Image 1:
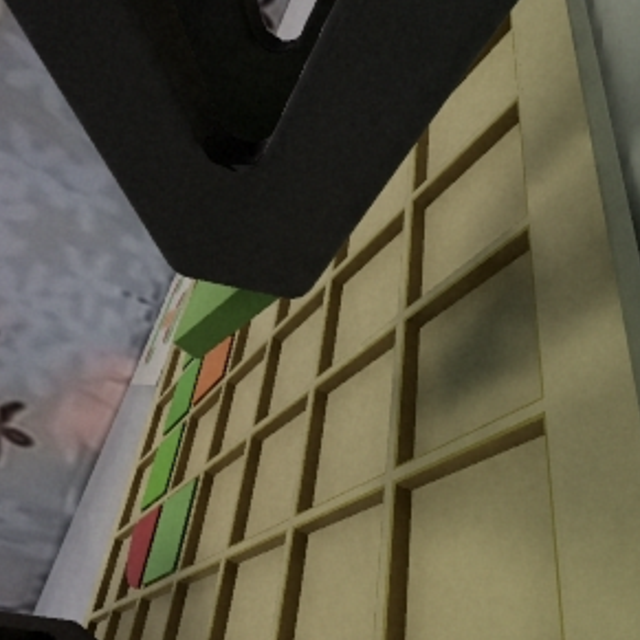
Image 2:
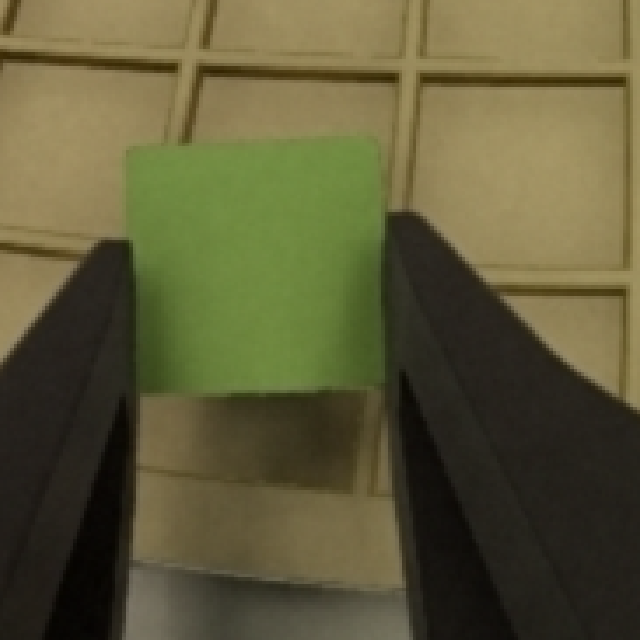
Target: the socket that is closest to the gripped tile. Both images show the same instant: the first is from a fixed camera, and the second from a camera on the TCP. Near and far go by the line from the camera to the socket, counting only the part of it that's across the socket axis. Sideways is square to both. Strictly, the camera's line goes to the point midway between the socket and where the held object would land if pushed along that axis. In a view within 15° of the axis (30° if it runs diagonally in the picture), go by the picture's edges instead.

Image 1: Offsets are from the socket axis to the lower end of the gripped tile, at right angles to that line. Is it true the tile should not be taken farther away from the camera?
Yes
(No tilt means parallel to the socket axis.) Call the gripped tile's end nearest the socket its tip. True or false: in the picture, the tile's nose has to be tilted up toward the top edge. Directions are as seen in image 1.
True
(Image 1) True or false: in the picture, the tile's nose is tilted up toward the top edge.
False
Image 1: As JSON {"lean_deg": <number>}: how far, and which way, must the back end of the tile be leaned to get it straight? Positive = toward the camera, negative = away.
{"lean_deg": -2}
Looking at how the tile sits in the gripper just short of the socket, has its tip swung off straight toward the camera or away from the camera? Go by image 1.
Its tip has swung 2° away from the camera.
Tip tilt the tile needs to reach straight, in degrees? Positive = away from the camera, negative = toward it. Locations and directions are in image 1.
-2°
